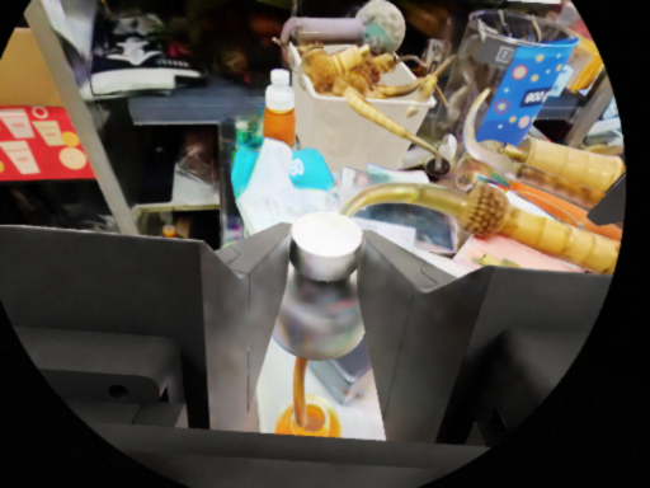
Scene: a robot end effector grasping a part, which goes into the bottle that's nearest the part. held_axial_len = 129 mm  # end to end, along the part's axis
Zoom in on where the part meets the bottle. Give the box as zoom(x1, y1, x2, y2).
zoom(250, 358, 380, 488)
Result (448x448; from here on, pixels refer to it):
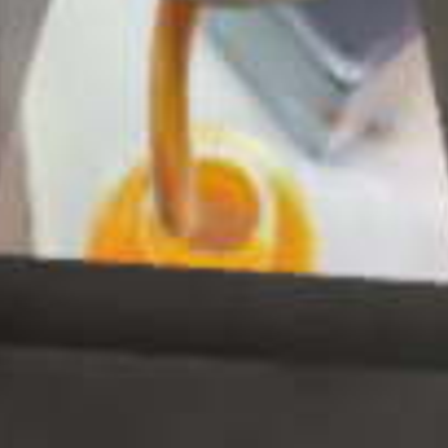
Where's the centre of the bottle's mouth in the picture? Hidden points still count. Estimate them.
(212, 204)
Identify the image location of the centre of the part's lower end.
(176, 218)
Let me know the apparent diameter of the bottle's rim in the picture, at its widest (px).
96 px
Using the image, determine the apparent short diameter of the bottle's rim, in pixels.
89 px
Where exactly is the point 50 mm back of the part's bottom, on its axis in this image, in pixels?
(196, 42)
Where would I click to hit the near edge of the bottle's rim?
(204, 253)
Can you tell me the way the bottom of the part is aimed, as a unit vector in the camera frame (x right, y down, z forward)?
[-0.09, 0.77, 0.64]
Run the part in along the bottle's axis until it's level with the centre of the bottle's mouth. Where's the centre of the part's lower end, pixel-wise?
(174, 232)
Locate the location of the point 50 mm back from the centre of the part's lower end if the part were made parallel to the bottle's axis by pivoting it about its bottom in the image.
(197, 87)
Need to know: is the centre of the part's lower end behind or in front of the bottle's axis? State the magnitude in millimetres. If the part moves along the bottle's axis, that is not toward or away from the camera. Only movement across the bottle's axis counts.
In front, 5.4 mm
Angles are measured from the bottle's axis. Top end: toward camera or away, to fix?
toward
